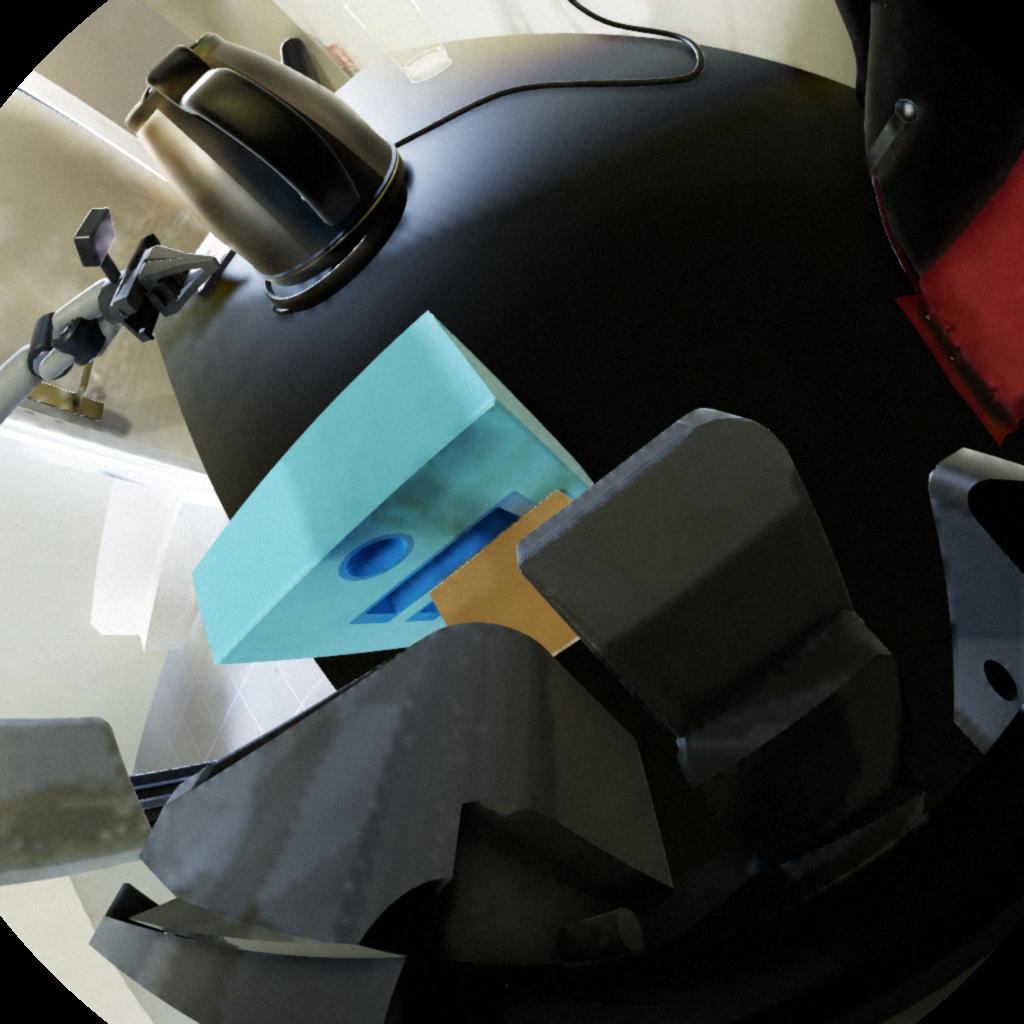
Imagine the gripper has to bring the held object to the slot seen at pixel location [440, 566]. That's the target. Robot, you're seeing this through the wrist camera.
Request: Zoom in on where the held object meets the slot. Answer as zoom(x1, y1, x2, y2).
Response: zoom(290, 360, 690, 760)
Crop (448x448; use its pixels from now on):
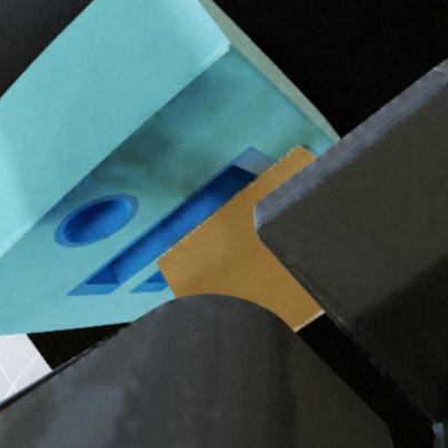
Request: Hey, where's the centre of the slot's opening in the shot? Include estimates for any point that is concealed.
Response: (168, 231)
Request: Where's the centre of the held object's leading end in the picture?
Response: (233, 208)
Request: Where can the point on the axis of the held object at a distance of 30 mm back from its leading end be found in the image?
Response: (297, 308)
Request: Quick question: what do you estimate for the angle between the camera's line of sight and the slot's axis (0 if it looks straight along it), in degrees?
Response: 69.6°
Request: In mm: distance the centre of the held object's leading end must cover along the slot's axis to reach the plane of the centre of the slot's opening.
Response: 3 mm
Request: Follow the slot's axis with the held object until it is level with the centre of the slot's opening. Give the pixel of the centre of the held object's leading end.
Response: (228, 200)
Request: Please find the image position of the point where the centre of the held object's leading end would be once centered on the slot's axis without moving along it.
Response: (173, 240)
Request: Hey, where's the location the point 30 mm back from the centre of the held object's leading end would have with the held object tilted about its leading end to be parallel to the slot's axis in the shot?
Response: (297, 309)
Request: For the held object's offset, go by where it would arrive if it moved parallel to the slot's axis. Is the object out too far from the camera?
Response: Yes
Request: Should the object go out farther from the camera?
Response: No
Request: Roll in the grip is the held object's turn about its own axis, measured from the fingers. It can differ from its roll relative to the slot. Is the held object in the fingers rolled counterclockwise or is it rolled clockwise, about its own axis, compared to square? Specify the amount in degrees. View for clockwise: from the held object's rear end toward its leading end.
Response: Counterclockwise, 2.3°
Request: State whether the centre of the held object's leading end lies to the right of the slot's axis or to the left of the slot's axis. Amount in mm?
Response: Right, 17 mm
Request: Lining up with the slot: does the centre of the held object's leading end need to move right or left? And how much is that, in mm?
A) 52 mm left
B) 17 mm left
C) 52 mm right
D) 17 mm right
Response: B
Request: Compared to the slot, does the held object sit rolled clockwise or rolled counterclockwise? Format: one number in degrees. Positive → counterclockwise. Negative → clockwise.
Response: 1.8
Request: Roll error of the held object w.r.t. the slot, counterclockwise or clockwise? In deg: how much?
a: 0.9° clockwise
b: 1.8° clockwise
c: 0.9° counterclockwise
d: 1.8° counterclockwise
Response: d
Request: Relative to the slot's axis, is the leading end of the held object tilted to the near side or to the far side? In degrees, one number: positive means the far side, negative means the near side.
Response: 0.2
